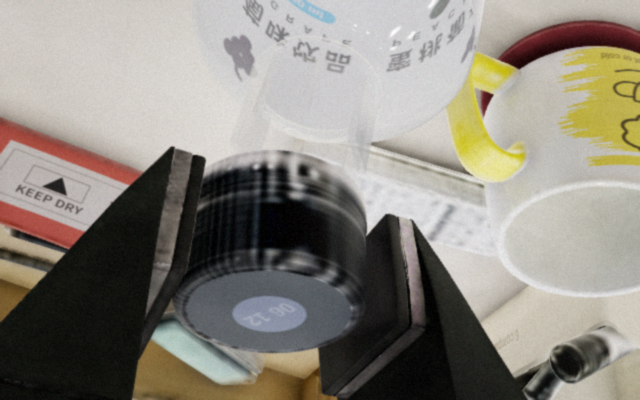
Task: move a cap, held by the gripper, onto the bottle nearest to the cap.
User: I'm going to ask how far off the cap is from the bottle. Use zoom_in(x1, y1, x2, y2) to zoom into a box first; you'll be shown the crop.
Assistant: zoom_in(70, 0, 450, 380)
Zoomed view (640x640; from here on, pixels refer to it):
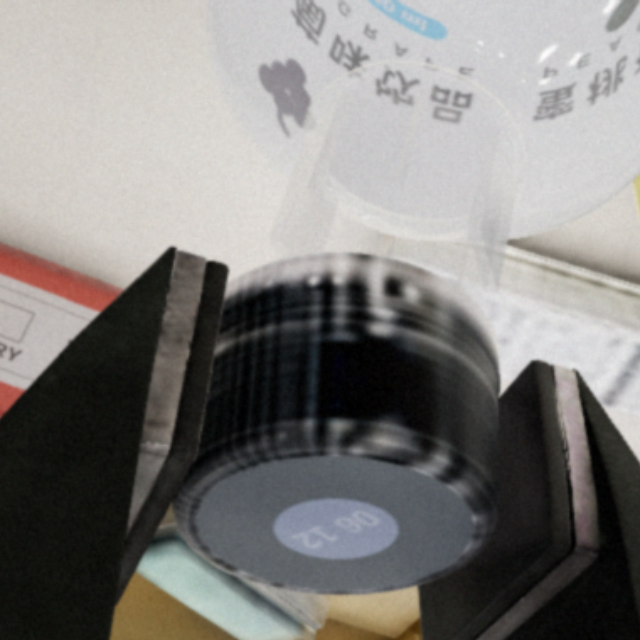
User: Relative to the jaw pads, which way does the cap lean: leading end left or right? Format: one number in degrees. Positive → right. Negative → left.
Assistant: 1
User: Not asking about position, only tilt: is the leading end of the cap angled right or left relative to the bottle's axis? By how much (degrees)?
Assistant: 10° left
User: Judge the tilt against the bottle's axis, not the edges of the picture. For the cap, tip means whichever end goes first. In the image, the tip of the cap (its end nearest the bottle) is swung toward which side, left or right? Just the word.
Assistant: left
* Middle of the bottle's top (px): [382, 266]
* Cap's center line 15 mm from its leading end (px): [337, 480]
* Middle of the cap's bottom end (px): [343, 354]
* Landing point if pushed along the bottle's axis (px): [372, 253]
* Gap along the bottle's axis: 14.7 mm
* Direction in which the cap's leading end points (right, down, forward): [-0.01, -0.78, 0.62]
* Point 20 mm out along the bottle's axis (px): [343, 407]
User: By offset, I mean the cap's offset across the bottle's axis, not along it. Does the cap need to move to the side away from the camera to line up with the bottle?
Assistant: Yes
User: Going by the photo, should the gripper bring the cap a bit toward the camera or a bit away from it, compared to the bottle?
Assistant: A bit away from the camera, 1.6 mm.
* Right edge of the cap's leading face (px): [493, 373]
